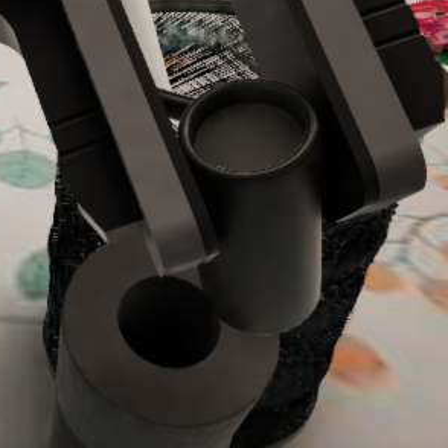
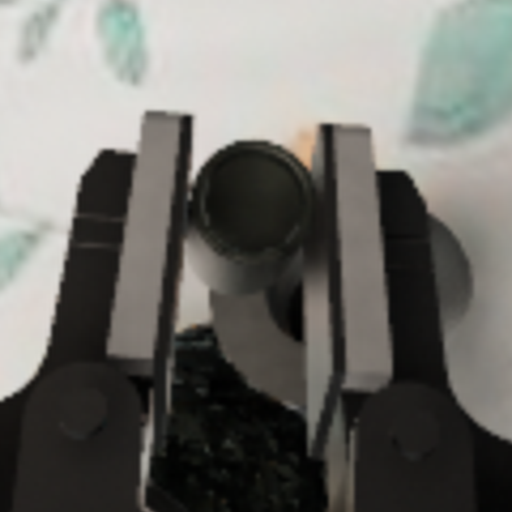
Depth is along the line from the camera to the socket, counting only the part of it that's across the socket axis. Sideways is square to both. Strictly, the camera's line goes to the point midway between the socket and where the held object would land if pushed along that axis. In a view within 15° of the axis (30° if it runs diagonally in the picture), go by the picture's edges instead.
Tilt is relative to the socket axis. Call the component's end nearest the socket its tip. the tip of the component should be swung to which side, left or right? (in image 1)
left
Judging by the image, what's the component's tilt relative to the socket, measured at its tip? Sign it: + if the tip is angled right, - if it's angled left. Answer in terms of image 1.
14.3°
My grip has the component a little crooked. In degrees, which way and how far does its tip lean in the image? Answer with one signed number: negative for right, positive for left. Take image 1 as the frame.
-14.3°
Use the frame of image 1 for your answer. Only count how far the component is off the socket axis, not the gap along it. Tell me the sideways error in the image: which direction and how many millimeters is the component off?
Right, 11 mm
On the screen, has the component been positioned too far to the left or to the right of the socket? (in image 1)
It has been positioned too far to the right.
